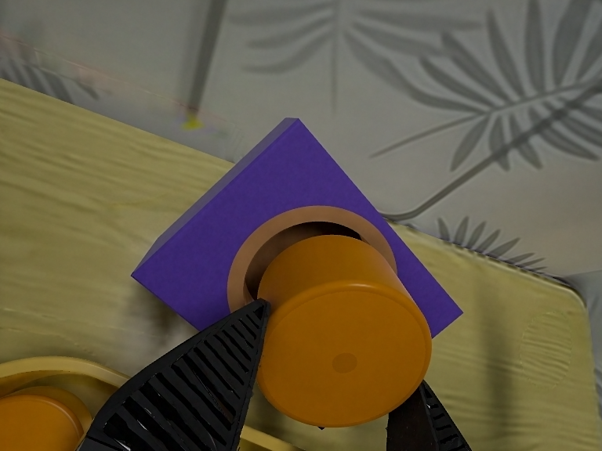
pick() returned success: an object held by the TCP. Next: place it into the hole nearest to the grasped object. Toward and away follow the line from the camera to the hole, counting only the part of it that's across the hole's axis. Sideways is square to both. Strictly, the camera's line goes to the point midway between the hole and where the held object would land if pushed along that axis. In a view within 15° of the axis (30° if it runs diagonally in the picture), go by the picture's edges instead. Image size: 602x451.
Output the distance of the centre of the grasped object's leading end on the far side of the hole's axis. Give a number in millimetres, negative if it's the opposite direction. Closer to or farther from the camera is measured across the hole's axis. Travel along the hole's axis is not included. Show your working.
Leading end at (326,297), hole at (314,289)
Gap along the axis ≈ 4.2 mm
Pushed straight in, it lands at (324,292)
Its miss has a component of 6.4 px away from the camera
Scale that way ≈ 2.22 px/mm
Offset = 6.4 / 2.22 = 2.9 mm
Answer: 2.9

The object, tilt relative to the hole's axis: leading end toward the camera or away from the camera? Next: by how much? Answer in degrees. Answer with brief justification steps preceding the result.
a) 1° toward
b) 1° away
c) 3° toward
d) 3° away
If it were straight, the object would be seen about 30° from end-on
It's seen about 33° from end-on
Its back end leans 33 - 30 = 3° away from the camera, so its leading end points toward the camera
Answer: c

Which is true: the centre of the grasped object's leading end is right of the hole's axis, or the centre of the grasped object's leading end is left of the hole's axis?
Right

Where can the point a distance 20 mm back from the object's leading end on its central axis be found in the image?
(335,328)

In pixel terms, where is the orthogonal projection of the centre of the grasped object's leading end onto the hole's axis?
(316,294)
